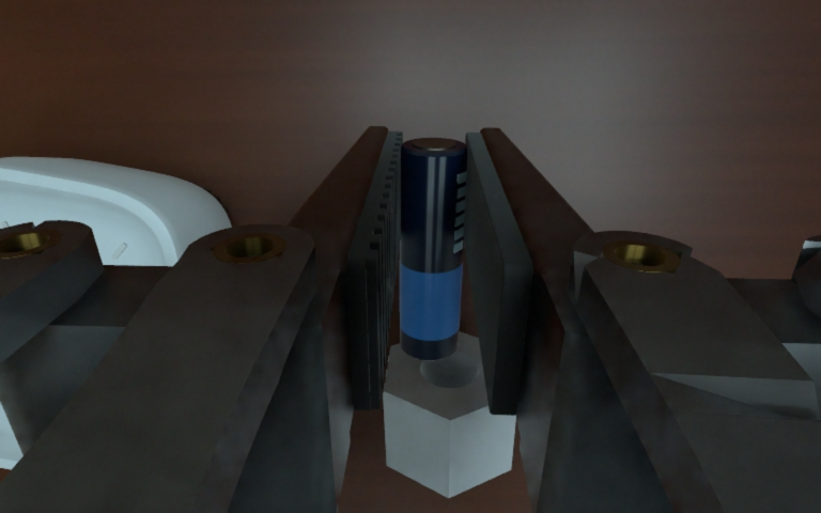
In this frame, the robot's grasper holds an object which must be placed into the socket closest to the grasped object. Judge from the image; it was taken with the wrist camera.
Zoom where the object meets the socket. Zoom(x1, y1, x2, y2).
zoom(210, 130, 570, 490)
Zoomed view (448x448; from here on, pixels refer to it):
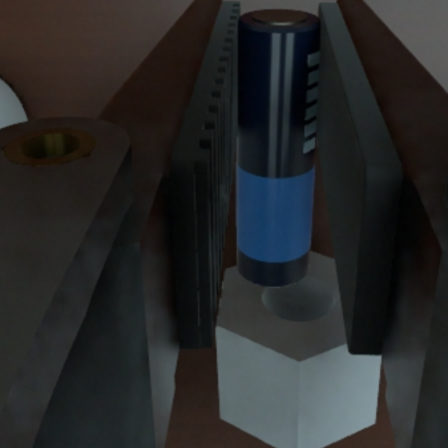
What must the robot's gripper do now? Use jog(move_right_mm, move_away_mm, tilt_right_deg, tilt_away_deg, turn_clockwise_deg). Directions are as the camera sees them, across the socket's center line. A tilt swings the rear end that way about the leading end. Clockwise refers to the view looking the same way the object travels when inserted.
jog(5.3, 6.0, -1, -1, 0)
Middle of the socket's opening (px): [298, 297]
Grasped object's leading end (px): [272, 273]
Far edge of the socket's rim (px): [298, 275]
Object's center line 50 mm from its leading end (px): [279, 16]
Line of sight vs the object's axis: 54 degrees
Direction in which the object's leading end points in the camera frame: [-0.01, 0.90, 0.43]
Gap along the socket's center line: 10.4 mm
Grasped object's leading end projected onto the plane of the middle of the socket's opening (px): [272, 315]
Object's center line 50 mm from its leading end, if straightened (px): [272, 17]
